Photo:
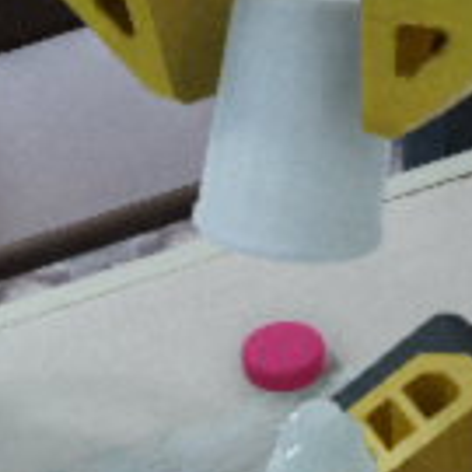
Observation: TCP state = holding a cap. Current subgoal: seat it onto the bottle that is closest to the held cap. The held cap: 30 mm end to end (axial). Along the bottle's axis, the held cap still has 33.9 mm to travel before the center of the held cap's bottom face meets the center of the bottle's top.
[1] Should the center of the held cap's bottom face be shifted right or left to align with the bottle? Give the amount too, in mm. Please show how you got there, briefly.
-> Bottom at (285, 230), bottle at (318, 410)
Gap along the axis ≈ 33.9 mm
Pushed straight on, it lands at (298, 400)
Its miss has a component of 19.0 px left
Scale that way ≈ 6.59 px/mm
Offset = 19.0 / 6.59 = 2.9 mm
Answer: Right, 2.9 mm
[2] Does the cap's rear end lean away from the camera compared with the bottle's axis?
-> Yes
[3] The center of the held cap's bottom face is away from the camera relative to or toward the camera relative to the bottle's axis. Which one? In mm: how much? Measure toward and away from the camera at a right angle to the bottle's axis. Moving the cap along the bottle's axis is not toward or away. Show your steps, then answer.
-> Bottom at (285, 230), bottle at (318, 410)
Gap along the axis ≈ 33.9 mm
Pushed straight on, it lands at (298, 400)
Its miss has a component of 11.1 px away from the camera
Scale that way ≈ 4.8 px/mm
Offset = 11.1 / 4.8 = 2.3 mm
Answer: Away, 2.3 mm
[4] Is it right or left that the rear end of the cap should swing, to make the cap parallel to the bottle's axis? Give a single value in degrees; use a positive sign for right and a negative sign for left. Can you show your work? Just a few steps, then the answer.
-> Bottom at (285, 230)
20 mm back along its center line: (308, 77)
If it were straight, that would be at (274, 97)
The difference has a component of 34.8 px right
At about 8.52 px/mm, that's 34.8 / 8.52 = 4.1 mm
Its rear end leans asin(4.1 / 20) = 12° that way, so its bottom points left
Answer: -12
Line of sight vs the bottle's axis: 41°
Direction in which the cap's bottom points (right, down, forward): [-0.04, 0.90, 0.44]
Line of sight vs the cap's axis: 71°
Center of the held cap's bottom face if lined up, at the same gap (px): (308, 239)
